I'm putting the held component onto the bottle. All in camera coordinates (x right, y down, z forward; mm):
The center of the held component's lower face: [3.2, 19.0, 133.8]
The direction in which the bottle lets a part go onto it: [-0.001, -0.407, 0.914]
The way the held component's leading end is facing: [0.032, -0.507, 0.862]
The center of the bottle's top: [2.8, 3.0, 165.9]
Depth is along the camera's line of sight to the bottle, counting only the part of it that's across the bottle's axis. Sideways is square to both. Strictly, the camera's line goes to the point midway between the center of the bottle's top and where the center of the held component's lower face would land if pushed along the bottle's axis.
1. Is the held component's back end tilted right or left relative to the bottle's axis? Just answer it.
left
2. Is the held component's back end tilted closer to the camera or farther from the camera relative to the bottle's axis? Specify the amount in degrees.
farther, 6.4°
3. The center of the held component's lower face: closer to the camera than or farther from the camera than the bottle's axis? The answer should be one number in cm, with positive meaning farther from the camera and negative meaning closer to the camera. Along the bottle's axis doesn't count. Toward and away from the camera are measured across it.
0.15
